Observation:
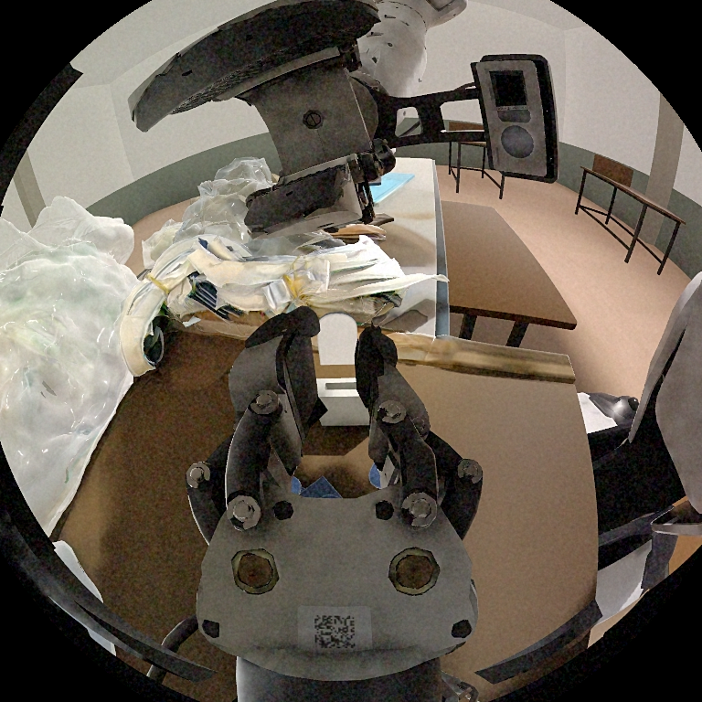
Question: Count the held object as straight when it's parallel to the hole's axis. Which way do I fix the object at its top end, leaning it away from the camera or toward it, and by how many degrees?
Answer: Away from the camera, 7°

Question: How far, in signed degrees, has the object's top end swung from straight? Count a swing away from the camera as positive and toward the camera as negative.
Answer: -7°

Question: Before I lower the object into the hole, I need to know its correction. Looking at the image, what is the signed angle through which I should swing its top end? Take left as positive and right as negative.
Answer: 4°

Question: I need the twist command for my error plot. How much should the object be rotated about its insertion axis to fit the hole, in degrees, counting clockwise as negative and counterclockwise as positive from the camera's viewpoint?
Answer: -4°

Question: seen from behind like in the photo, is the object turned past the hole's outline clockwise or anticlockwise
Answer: anticlockwise

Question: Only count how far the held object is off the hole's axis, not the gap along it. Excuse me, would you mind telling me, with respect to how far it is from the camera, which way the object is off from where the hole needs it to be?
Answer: Too near the camera

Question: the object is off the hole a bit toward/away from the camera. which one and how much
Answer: toward, 5.8 mm

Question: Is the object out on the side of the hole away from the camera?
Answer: No
